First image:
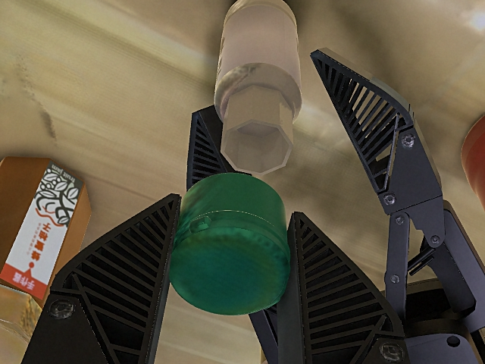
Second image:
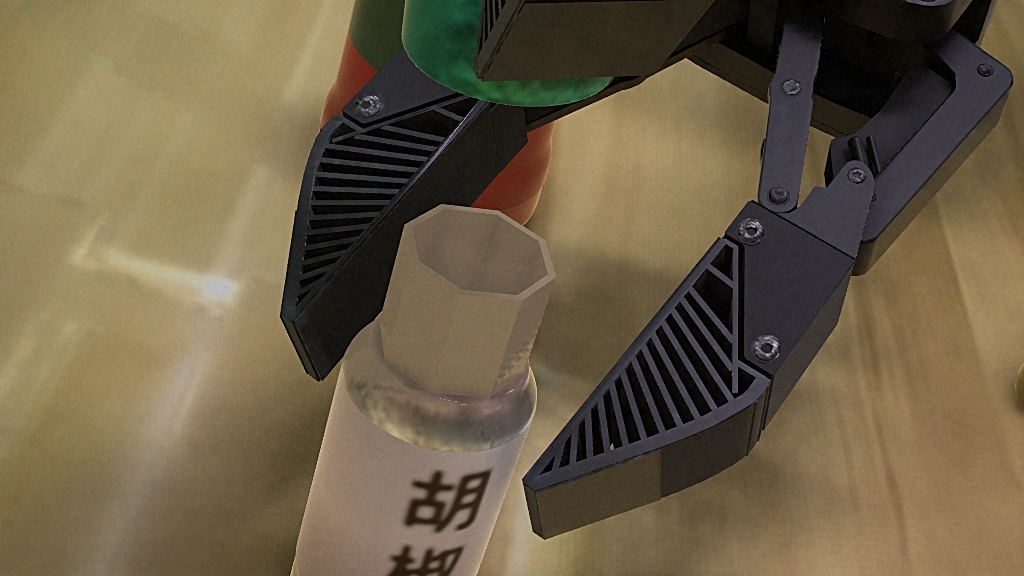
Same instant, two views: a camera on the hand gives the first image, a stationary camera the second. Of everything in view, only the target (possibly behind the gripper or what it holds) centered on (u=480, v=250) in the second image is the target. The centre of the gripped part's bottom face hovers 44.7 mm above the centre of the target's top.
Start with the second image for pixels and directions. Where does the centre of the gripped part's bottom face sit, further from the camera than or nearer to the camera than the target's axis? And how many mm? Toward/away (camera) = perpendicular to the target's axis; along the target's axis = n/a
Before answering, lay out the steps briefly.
The second image: leading end at (510, 48), target at (480, 250)
The first image: leading end at (232, 215), target at (256, 148)
Let g be the gap along the axis, d the offset away from the second image's camera, and s the offset to the right in the second image
s ≈ -4.6 mm
In the second image it looks 30.6 mm out along the axis: 0.82 g + 0.57 d + 0.01 s = 30.6
In the first image it looks -6.8 mm across the axis (right is positive): 0.86 d - 0.52 s = -6.8
Solving: g = 44.8 mm, d = -10.7 mm
Answer: Nearer, 10.7 mm

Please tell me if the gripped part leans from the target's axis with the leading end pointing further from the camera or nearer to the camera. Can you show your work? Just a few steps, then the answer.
If it were straight, the gripped part would be seen about 63° from end-on
It's seen about 60° from end-on
Its rear end leans 63 - 60 = 3° nearer to the camera, so its leading end points further from the camera
Answer: Further

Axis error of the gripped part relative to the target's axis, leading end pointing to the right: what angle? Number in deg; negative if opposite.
6
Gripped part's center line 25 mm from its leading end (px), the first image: (229, 273)
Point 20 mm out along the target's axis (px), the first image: (255, 184)
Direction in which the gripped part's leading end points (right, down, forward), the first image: [0.03, -0.59, 0.81]
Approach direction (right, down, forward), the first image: [0.04, -0.68, 0.74]
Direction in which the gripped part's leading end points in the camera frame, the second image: [-0.14, 0.77, 0.62]
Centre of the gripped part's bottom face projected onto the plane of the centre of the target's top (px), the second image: (445, 277)
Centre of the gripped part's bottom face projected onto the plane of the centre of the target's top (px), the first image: (239, 128)

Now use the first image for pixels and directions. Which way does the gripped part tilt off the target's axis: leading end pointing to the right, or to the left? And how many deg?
0 deg

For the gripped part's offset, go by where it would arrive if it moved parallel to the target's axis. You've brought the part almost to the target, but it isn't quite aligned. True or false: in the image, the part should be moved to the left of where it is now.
False
